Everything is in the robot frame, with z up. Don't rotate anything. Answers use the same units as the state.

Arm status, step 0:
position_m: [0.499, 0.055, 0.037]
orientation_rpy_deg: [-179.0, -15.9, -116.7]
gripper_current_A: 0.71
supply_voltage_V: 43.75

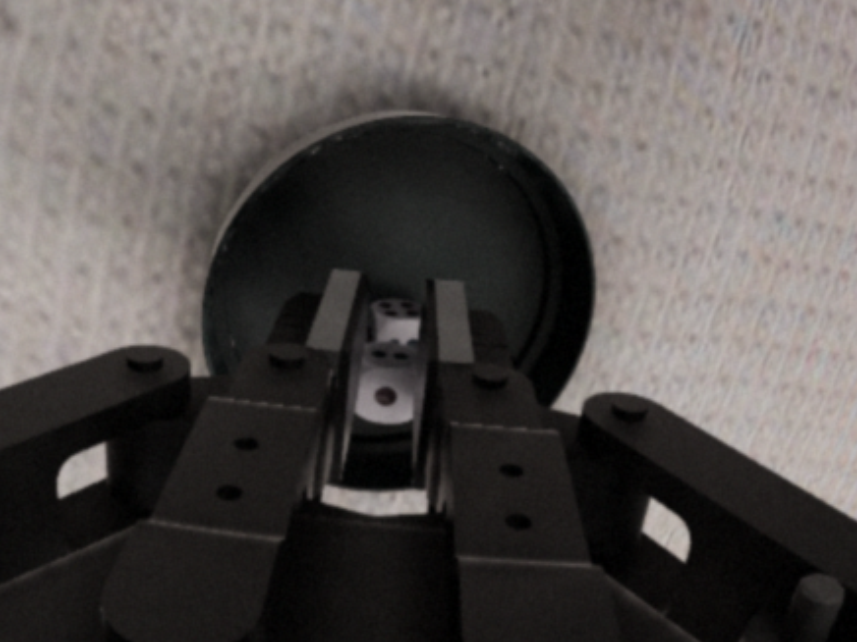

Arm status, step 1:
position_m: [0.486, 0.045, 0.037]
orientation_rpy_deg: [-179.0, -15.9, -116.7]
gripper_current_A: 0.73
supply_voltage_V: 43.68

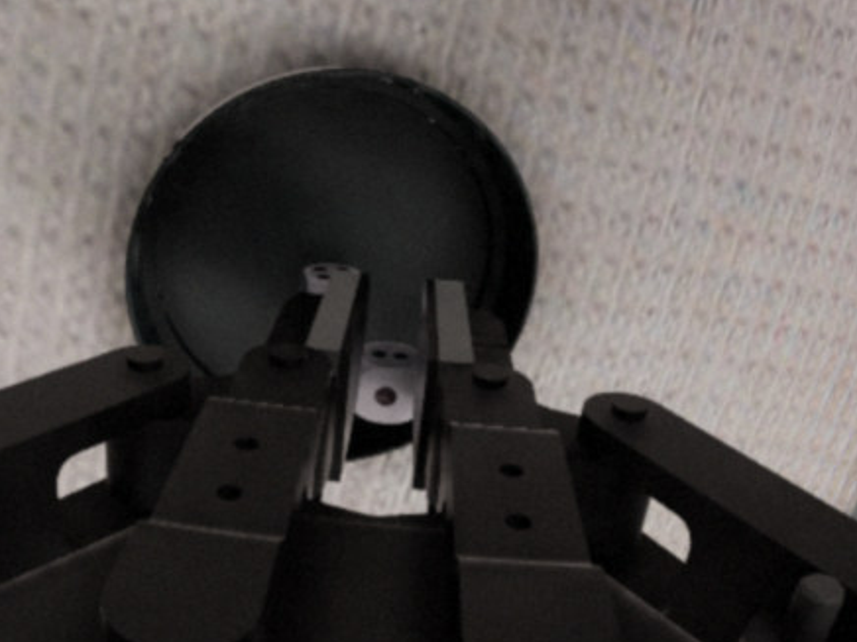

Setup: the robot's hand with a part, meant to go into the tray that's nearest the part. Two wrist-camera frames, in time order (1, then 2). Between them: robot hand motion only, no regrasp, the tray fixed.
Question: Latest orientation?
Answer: [-179.0, -15.9, -116.7]
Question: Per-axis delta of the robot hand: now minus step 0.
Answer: [-0.013, -0.010, 0.000]
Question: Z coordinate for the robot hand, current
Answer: 0.037 m
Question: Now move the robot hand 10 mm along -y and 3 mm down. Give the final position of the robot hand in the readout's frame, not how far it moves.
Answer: [0.486, 0.035, 0.034]
